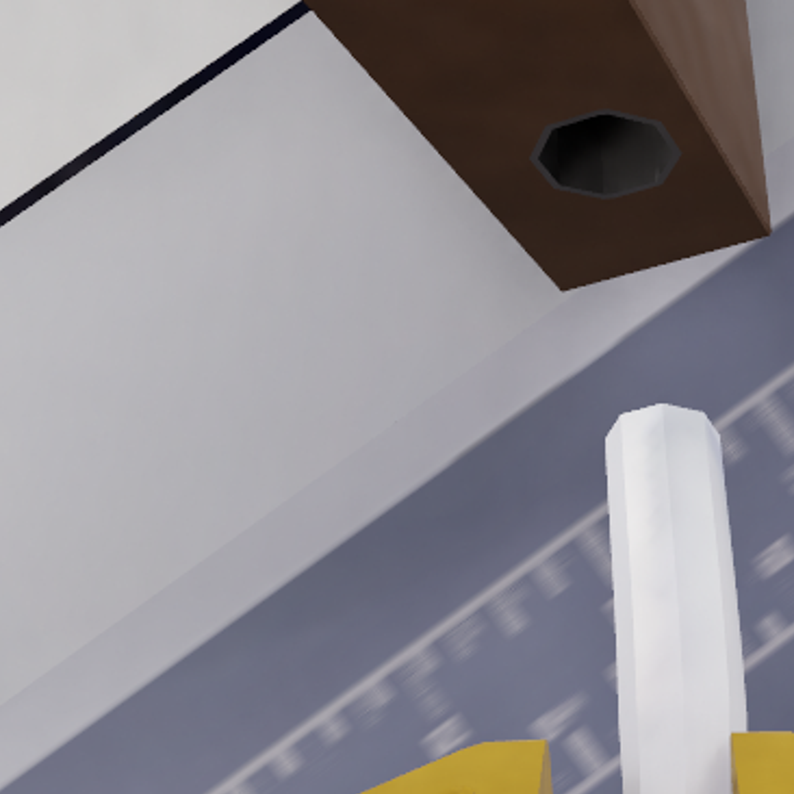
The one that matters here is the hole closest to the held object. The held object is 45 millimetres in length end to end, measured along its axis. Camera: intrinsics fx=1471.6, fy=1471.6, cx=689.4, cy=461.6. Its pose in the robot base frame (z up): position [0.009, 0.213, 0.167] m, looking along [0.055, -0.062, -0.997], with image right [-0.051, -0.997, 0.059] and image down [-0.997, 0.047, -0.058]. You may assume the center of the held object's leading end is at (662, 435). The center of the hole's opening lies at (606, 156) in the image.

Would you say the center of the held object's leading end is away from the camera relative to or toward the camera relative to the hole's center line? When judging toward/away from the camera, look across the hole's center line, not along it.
Toward
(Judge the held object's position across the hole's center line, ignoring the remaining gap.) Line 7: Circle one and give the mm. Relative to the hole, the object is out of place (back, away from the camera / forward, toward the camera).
Forward, toward the camera, 4.3 mm
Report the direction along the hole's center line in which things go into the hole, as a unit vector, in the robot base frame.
[0.92, 0.00, -0.38]
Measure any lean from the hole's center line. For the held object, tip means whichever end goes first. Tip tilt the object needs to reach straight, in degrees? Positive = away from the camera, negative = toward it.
-6.3°
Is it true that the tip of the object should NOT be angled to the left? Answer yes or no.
no
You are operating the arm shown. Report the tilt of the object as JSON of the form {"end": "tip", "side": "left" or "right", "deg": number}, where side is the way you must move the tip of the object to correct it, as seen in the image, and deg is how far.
{"end": "tip", "side": "left", "deg": 1.8}
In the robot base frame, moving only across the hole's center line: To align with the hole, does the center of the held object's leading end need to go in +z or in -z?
-z
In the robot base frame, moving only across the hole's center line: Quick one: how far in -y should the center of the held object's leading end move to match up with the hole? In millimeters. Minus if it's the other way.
-3.0
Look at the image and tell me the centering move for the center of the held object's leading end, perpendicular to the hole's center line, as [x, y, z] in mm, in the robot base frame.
[-1.7, 3.0, -4.1]
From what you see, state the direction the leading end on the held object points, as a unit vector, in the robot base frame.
[0.88, -0.03, -0.48]
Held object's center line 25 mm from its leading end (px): (673, 756)
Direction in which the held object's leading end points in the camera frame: [-0.04, -0.85, 0.53]
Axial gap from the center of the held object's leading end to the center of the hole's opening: 29.1 mm
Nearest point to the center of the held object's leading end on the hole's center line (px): (623, 463)
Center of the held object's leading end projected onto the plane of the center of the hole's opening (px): (641, 121)
